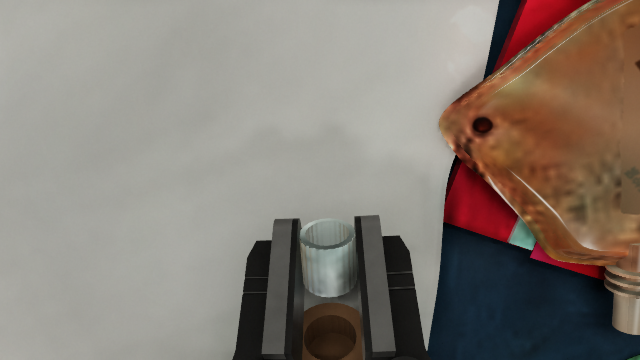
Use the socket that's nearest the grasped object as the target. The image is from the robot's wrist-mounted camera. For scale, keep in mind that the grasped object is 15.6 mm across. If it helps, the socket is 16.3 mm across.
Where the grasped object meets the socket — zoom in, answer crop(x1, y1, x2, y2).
crop(260, 170, 450, 360)
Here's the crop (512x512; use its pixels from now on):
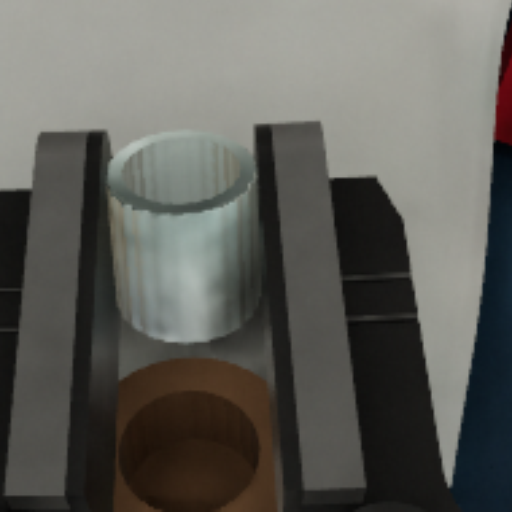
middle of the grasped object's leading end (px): [189, 297]
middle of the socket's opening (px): [188, 450]
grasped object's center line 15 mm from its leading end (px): [181, 181]
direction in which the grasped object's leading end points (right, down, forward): [0.06, 0.89, 0.45]
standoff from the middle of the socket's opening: 21.0 mm
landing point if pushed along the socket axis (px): [201, 416]
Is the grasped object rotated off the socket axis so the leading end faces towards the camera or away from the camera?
towards
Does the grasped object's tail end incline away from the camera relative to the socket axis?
yes
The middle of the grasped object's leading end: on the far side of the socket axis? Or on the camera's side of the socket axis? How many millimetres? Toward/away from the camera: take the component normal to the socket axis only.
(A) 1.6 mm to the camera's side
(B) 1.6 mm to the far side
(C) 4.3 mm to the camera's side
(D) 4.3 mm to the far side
D
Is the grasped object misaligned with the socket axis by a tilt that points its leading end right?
no
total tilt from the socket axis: 10°
